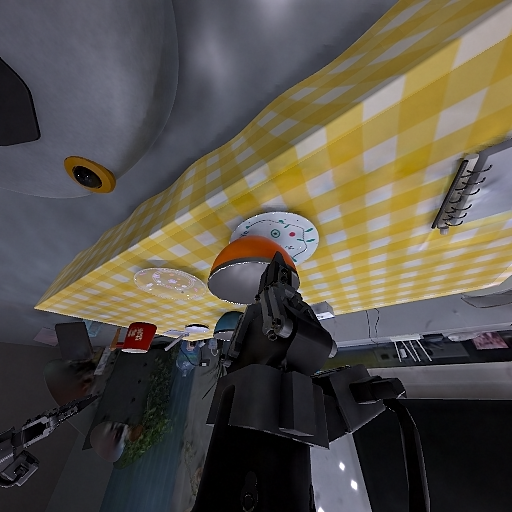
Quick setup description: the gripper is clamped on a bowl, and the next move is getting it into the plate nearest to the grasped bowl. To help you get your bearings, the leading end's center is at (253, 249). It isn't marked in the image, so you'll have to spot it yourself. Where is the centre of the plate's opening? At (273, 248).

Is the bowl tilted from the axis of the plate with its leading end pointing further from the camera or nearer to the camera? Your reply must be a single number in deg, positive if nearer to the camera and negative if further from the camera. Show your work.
If it were straight, the bowl would be seen about 50° from end-on
It's seen about 50° from end-on
Its rear end leans 50 - 50 = 0°
So: 0
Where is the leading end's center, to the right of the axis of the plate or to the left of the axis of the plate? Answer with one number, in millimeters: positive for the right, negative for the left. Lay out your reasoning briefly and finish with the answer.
Leading end at (253, 249), plate at (273, 248)
Gap along the axis ≈ 3.3 mm
Pushed straight in, it lands at (253, 248)
Its miss has a component of 19.9 px to the left
Scale that way ≈ 0.62 px/mm
Offset = 19.9 / 0.62 = 32.1 mm
So: -32.1
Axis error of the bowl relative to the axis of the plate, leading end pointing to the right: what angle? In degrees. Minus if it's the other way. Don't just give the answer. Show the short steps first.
Leading end at (253, 249)
50 mm back along its center line: (253, 276)
If it were straight, that would be at (253, 276)
The difference has a component of 0.1 px to the right
At about 0.7 px/mm, that's 0.1 / 0.7 = 0.1 mm
Its rear end leans asin(0.1 / 50) = 0° that way
So: 0
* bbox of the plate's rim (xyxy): [234, 217, 313, 269]
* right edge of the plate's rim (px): (313, 245)
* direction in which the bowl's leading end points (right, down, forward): [-0.02, -0.79, 0.61]
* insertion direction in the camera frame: [-0.02, -0.79, 0.61]
